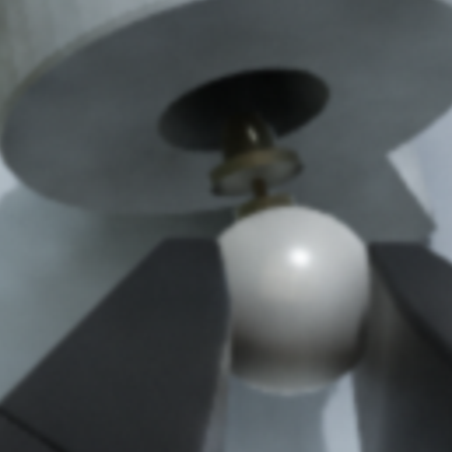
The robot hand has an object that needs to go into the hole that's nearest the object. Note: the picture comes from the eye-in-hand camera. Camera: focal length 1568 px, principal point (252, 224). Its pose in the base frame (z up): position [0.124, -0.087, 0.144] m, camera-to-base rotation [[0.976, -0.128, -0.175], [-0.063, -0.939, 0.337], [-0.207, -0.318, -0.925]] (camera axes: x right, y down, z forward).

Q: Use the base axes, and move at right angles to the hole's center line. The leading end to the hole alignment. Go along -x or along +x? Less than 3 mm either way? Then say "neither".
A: neither
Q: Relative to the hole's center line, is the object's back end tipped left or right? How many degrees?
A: 1° right
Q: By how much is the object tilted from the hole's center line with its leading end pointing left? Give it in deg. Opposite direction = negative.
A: 1
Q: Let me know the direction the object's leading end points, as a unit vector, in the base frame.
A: [-0.16, 0.98, 0.12]
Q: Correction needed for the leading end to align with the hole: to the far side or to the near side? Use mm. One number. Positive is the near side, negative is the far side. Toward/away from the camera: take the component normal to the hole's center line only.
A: -0.5
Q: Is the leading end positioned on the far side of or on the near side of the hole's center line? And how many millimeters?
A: 0.5 mm to the near side
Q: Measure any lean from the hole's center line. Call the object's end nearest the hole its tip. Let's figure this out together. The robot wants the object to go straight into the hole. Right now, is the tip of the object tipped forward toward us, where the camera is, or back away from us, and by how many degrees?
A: Forward toward us, 7 degrees.
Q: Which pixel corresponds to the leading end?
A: (240, 114)
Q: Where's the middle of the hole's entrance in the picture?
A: (244, 112)
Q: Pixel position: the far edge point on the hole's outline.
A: (252, 146)
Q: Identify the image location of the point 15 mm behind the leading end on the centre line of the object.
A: (292, 313)
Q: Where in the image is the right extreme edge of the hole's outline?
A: (329, 91)
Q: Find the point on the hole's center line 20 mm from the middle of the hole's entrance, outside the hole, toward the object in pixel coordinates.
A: (306, 373)
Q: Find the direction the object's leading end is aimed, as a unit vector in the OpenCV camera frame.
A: [-0.24, -0.94, 0.25]
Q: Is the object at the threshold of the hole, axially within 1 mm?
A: Yes
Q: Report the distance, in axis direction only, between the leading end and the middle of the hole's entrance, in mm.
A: 0.3
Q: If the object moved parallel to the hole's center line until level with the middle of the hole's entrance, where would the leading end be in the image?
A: (239, 110)
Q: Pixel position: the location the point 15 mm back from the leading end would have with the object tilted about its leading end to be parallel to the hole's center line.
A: (286, 308)
